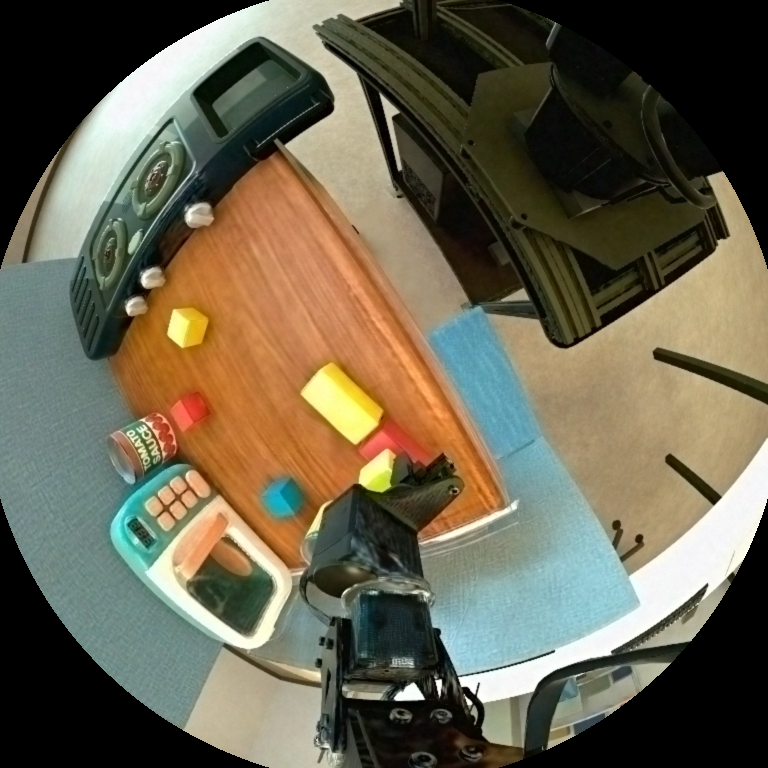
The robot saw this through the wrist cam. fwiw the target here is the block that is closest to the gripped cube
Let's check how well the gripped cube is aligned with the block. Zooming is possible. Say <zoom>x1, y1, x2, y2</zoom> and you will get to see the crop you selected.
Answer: <zoom>310, 350, 480, 520</zoom>
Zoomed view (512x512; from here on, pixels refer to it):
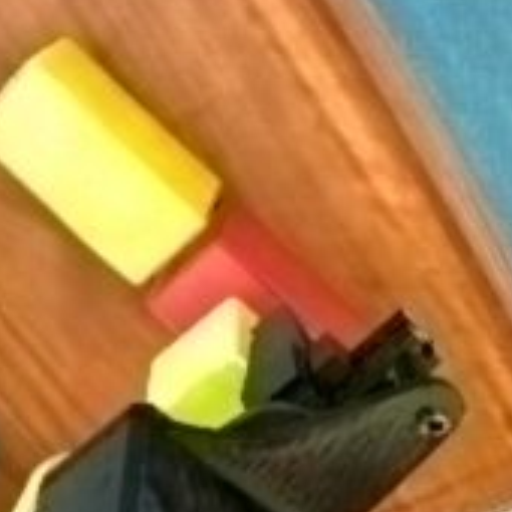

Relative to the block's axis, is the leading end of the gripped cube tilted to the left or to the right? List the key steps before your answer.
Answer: Leading end at (230, 363)
20 mm back along its center line: (230, 406)
If it were straight, that would be at (219, 409)
The difference has a component of 10.6 px to the right
At about 4.27 px/mm, that's 10.6 / 4.27 = 2.5 mm
Its tail end leans asin(2.5 / 20) = 7° that way, so its leading end points to the left
Answer: Left

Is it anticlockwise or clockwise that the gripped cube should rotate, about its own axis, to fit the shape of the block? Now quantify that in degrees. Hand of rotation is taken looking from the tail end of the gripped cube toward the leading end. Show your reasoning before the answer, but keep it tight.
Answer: Across its leading end, its midline runs from (188, 396) to (273, 328)
Matched to the block, that would run from (190, 398) to (271, 327)
So it's rolled about 3° clockwise
Answer: Anticlockwise, 3°

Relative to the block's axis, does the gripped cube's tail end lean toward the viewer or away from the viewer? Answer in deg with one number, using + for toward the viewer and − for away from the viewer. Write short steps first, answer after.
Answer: If it were straight, the gripped cube would be seen about 34° from end-on
It's seen about 31° from end-on
Its tail end leans 34 - 31 = 3° toward the viewer, so its leading end points away from the viewer
Answer: +3
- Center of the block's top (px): (263, 348)
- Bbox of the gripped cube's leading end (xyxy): [148, 291, 312, 429]
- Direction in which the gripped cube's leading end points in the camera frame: [0.01, -0.22, 0.97]
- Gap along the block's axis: 8.5 mm
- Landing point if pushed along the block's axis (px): (234, 346)
